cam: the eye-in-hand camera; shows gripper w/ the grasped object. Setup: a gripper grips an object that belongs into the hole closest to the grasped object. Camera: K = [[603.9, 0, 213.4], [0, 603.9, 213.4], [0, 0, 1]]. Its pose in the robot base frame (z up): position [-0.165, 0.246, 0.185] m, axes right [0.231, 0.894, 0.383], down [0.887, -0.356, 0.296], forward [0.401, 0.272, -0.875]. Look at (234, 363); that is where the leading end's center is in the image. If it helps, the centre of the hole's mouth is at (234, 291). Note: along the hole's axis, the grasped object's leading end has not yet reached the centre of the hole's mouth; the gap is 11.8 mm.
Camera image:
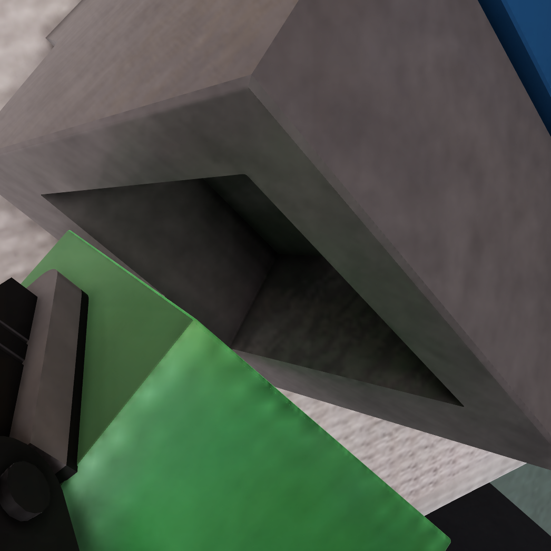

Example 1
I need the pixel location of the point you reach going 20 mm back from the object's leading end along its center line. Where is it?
(165, 454)
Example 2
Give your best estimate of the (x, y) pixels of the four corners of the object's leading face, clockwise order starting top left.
(68, 228), (195, 318), (453, 541), (252, 384)
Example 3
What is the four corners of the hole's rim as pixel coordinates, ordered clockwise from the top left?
(40, 194), (245, 173), (465, 407), (228, 347)
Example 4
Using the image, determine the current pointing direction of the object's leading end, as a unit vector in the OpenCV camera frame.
[0.63, -0.76, 0.19]
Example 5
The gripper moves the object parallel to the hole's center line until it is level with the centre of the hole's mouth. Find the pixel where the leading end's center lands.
(263, 308)
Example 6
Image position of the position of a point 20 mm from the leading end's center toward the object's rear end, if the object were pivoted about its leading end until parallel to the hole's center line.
(181, 467)
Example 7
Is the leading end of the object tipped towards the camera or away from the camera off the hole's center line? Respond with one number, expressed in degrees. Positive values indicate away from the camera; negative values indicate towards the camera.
-10
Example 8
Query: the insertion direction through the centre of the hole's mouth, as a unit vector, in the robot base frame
[-0.44, 0.81, -0.39]
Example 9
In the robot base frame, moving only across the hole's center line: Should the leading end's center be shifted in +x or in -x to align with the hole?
-x
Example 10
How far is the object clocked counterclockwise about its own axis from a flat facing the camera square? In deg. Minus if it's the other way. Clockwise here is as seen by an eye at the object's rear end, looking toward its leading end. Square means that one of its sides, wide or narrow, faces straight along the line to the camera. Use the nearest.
-36
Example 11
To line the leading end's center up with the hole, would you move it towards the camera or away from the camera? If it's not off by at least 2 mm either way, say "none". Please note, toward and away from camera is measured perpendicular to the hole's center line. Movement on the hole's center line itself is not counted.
none
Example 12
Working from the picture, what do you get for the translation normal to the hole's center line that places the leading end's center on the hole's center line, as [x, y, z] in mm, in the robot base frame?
[-4.1, -3.8, -3.2]
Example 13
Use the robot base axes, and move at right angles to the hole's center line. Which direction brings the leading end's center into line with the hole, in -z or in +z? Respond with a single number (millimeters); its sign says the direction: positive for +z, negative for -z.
-3.2
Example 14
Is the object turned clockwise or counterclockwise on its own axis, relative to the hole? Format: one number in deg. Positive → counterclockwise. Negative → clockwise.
3
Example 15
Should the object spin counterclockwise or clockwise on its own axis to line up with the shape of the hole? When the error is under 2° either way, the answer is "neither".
Clockwise
